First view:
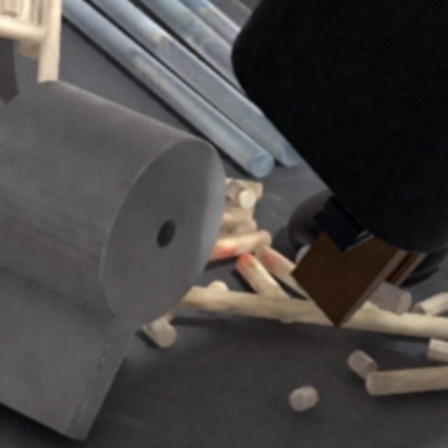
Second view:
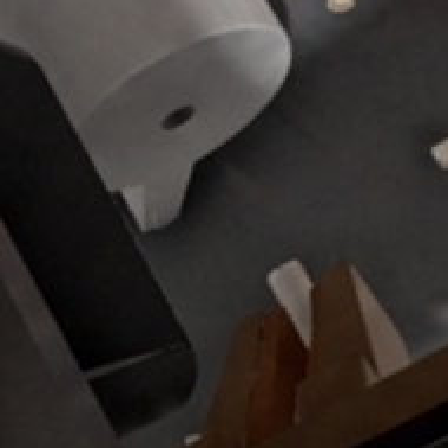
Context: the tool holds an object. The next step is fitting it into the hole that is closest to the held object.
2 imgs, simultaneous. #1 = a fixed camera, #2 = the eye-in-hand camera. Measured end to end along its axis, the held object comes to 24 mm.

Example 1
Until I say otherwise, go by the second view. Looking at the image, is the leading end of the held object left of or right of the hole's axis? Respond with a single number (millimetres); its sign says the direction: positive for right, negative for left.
2.2

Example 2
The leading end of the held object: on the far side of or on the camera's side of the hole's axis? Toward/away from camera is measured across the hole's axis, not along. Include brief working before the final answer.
The second view: leading end at (282, 269), hole at (178, 118)
The first view: leading end at (302, 256), hole at (166, 233)
Let g be the gap along the axis, d the offset away from the second view's camera, and s the offset to the right in the second view
s ≈ 2.2 mm
In the second view it looks 24.3 mm out along the axis: 0.92 g + 0.39 d = 24.3
In the first view it looks -6.5 mm across the axis (down is positive): 0.94 d - 0.33 s = -6.5
Solving: g = 29.0 mm, d = -6.1 mm
Answer: Camera's side
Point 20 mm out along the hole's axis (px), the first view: (249, 270)
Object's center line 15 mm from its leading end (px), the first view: (367, 287)
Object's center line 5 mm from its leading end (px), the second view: (299, 301)
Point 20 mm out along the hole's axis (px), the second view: (242, 230)
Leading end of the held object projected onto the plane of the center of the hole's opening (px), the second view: (182, 95)
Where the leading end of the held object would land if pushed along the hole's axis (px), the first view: (180, 203)

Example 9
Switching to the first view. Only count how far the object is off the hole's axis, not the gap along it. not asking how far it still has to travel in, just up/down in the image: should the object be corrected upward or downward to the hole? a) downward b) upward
a

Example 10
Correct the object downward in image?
Yes

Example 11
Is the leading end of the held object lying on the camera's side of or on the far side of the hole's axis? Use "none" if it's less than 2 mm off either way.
none
